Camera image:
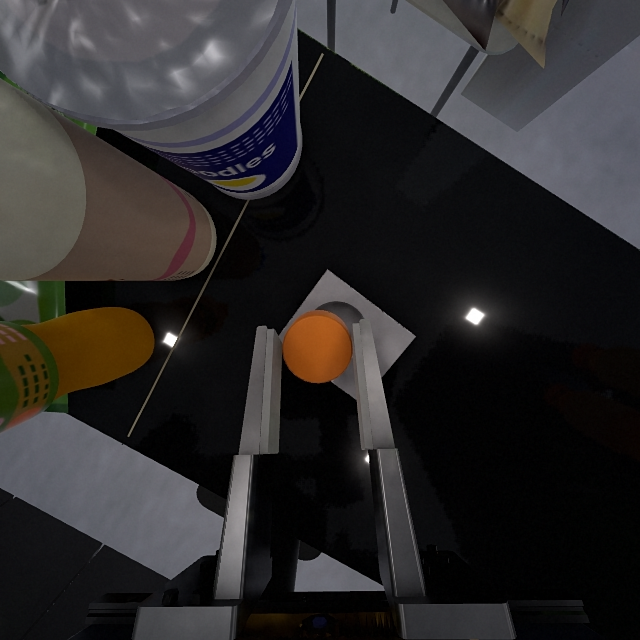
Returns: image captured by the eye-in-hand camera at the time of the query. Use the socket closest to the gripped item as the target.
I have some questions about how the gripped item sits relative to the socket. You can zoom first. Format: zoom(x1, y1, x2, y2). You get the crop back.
zoom(230, 270, 380, 420)
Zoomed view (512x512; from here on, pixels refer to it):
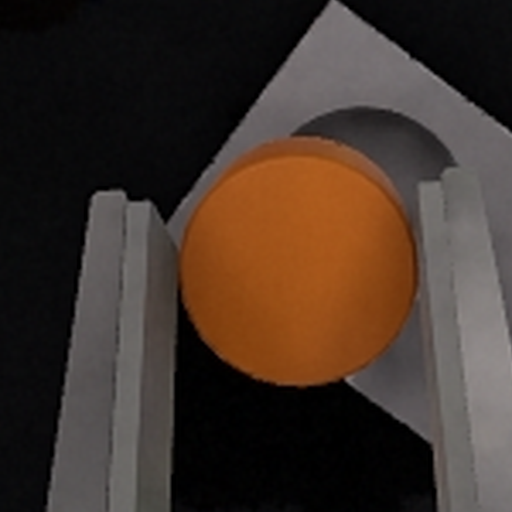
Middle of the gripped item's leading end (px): (303, 242)
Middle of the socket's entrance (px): (362, 212)
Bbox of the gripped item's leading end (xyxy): [196, 136, 410, 346]
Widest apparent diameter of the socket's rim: 212 px
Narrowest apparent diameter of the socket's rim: 206 px
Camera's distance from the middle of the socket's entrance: 15.3 cm
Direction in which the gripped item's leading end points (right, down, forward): [0.04, -0.15, 0.99]
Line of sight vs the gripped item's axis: 13 degrees

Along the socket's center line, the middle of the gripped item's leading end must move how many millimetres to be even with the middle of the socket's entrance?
Can't tell exactly when looking along the axis: probably 13 to 29 mm. A look from the side would help.
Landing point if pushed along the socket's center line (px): (307, 217)
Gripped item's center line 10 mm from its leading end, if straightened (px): (299, 259)

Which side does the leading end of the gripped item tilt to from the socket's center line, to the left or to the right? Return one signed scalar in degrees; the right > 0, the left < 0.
0

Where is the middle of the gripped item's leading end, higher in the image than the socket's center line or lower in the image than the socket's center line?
Lower
